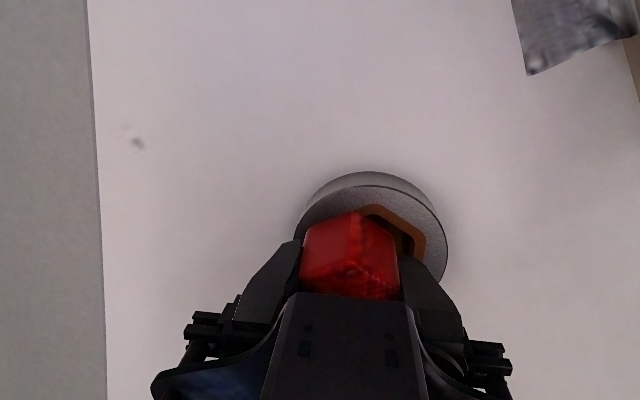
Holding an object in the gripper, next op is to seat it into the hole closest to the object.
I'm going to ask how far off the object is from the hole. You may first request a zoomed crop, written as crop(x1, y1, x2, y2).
crop(210, 120, 460, 370)
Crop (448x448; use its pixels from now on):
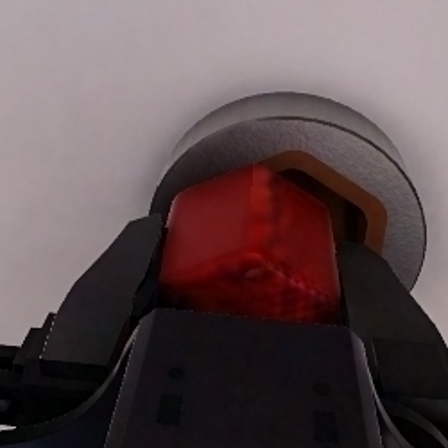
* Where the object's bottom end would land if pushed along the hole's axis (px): (248, 234)
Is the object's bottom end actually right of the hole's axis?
No
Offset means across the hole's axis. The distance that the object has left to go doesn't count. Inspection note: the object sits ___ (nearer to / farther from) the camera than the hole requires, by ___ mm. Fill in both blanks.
Nearer to, 3.1 mm
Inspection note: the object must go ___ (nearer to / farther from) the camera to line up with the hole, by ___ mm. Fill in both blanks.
Farther from, 3.1 mm
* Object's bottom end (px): (248, 236)
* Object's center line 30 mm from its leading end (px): (243, 309)
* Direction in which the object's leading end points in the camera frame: [0.10, -0.40, 0.91]
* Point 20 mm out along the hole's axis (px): (283, 292)
